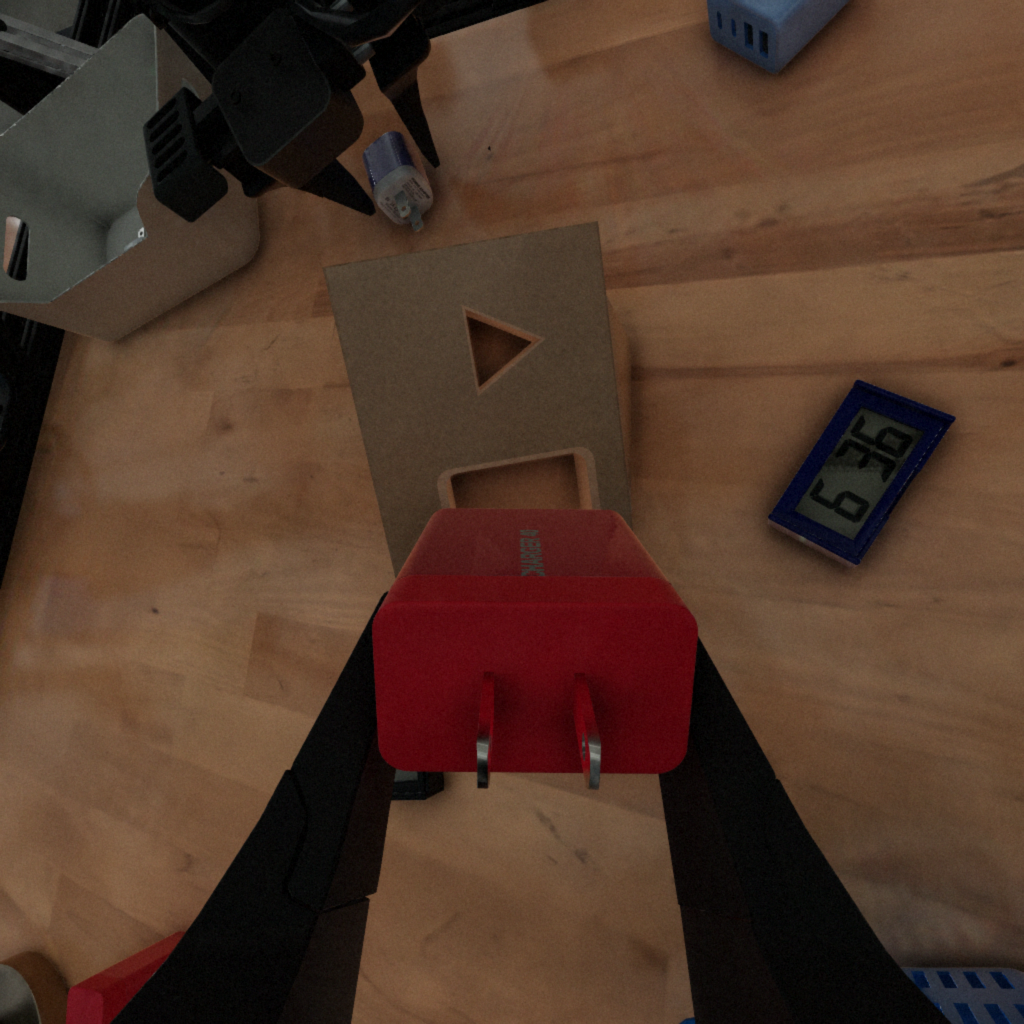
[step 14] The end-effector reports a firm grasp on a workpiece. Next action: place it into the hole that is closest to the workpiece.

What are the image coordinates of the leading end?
[526, 563]
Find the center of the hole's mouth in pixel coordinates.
[521, 505]
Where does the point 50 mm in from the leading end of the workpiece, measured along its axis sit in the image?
[532, 673]
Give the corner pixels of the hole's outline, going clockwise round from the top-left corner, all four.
[443, 475], [584, 450], [595, 533], [460, 557]
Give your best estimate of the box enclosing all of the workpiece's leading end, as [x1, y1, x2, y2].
[428, 506, 625, 617]
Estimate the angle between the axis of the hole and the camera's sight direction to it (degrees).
15°
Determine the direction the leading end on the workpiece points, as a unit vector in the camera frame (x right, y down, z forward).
[0.00, -0.24, 0.97]
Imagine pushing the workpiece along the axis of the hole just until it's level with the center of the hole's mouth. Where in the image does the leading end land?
[510, 504]
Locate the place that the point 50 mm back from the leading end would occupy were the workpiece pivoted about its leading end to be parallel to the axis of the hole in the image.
[556, 677]
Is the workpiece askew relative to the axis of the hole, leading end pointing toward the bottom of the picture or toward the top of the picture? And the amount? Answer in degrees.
down, 1°
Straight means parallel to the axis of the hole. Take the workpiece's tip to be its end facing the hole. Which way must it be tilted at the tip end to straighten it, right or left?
left
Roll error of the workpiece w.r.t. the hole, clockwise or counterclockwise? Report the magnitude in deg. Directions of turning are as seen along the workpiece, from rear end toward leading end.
clockwise, 10°
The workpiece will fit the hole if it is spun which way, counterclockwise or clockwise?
counterclockwise
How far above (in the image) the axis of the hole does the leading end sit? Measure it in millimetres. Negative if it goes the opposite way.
0
